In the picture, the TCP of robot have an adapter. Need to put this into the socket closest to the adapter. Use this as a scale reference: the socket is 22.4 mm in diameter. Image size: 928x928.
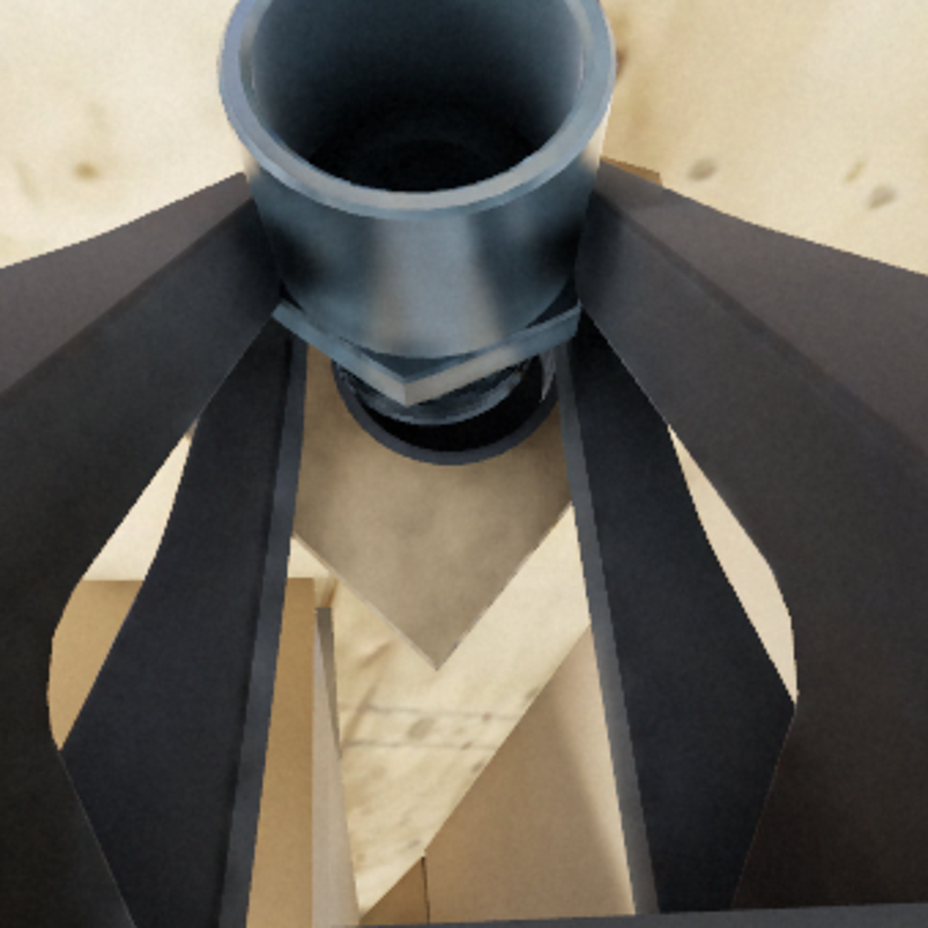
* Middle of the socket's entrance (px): [450, 344]
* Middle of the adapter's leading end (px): [432, 330]
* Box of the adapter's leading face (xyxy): [329, 241, 535, 427]
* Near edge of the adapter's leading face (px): [433, 428]
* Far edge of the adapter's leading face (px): [432, 241]
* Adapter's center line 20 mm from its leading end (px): [427, 226]
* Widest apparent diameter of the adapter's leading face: 206 px
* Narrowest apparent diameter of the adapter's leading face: 186 px
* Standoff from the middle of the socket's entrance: 5.4 mm
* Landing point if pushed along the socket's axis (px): [433, 344]
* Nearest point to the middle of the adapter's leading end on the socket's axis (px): [450, 330]

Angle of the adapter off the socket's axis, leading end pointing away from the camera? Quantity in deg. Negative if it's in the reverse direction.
-9.3

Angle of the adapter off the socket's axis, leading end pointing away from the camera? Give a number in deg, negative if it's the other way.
-9.3

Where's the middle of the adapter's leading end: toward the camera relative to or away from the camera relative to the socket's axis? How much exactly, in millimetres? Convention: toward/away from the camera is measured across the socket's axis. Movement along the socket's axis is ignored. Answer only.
0.1 mm away

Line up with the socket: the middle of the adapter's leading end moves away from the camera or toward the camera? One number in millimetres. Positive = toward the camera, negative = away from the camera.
0.1
